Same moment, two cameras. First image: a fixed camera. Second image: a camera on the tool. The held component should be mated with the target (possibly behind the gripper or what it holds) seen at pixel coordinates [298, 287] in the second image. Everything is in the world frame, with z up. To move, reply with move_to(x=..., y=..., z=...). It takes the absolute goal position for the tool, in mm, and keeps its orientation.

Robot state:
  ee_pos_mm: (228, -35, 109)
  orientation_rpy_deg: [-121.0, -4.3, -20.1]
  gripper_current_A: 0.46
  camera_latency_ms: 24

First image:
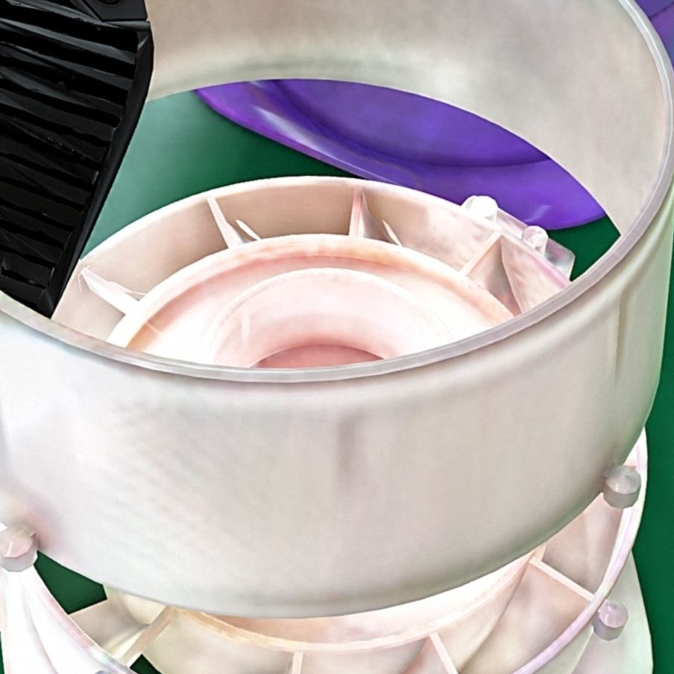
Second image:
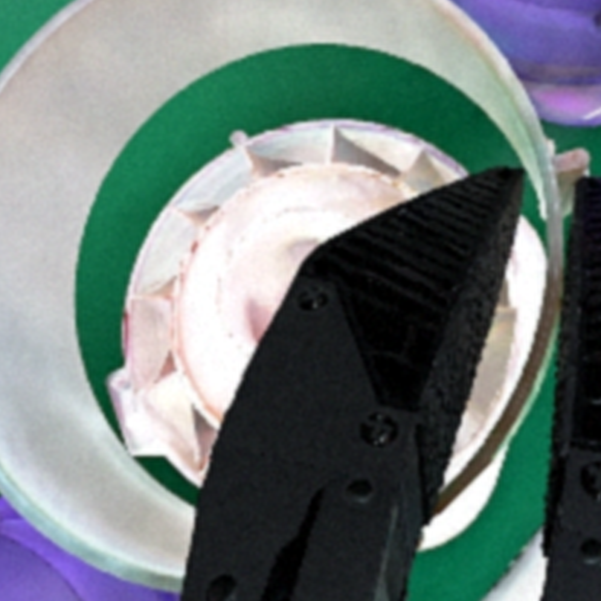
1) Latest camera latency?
24 ms

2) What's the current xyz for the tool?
(228, -35, 109)
